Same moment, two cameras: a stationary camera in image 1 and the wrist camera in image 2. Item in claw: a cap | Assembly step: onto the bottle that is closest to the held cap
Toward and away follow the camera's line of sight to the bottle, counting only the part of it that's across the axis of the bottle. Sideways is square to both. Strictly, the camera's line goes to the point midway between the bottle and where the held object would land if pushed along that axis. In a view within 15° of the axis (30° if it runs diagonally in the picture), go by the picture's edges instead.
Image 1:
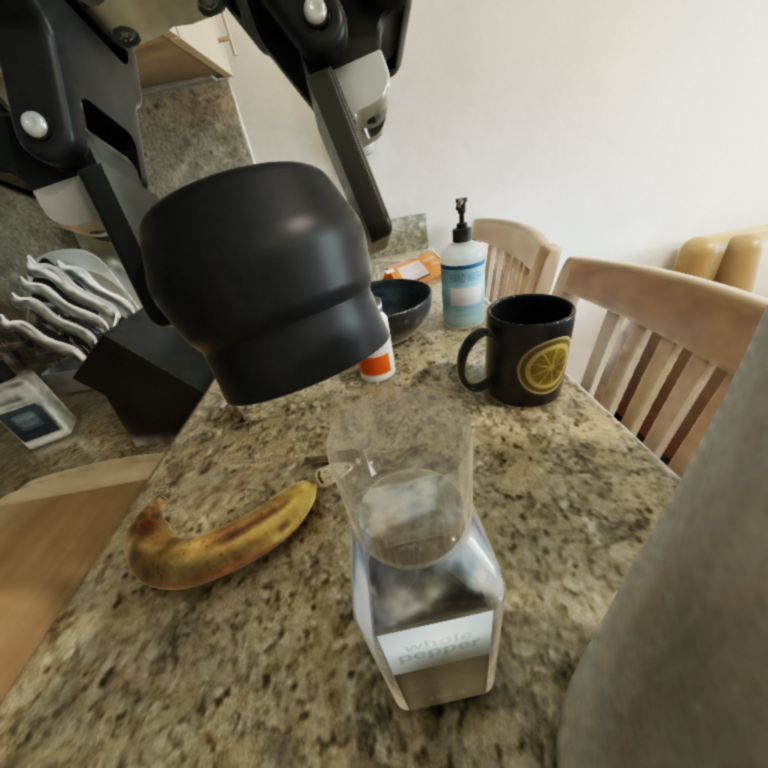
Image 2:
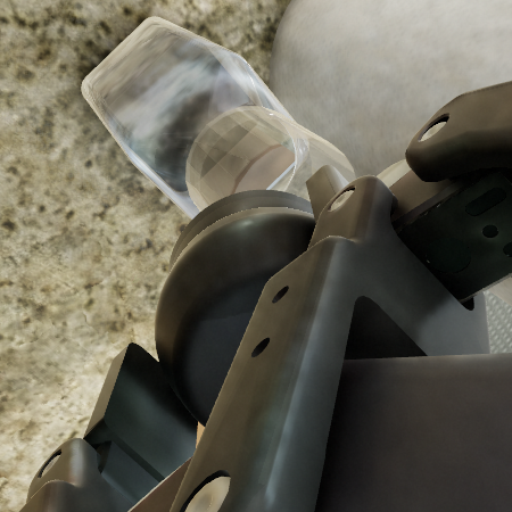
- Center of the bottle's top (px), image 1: [396, 427]
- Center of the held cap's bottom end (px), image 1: [310, 363]
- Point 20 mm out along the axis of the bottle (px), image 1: [387, 371]
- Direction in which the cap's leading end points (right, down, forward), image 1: [0.33, 0.88, 0.33]
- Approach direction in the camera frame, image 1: [0.15, 0.82, 0.56]
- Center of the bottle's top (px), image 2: [296, 210]
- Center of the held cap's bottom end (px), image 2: [259, 276]
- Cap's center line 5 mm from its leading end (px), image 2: [262, 284]
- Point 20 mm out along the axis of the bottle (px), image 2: [328, 237]
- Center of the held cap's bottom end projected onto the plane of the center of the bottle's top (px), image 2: [229, 241]
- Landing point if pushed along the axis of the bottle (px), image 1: [330, 422]
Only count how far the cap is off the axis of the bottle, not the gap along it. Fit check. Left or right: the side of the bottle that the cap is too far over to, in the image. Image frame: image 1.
Left
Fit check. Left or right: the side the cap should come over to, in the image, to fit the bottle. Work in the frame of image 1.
Right
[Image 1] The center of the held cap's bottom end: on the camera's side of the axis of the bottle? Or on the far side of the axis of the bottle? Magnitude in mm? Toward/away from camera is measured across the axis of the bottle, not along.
Far side, 10.5 mm
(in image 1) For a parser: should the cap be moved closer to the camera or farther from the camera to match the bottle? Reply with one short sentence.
It should be moved closer to the camera.
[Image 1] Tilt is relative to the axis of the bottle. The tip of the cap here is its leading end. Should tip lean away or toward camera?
away
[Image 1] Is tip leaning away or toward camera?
toward
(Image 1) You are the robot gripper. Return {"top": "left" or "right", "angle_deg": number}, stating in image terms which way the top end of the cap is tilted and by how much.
{"top": "left", "angle_deg": 8}
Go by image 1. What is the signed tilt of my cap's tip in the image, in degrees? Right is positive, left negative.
8°
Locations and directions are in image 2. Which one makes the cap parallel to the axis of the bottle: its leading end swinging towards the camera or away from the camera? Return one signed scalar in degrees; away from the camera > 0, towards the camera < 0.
-15
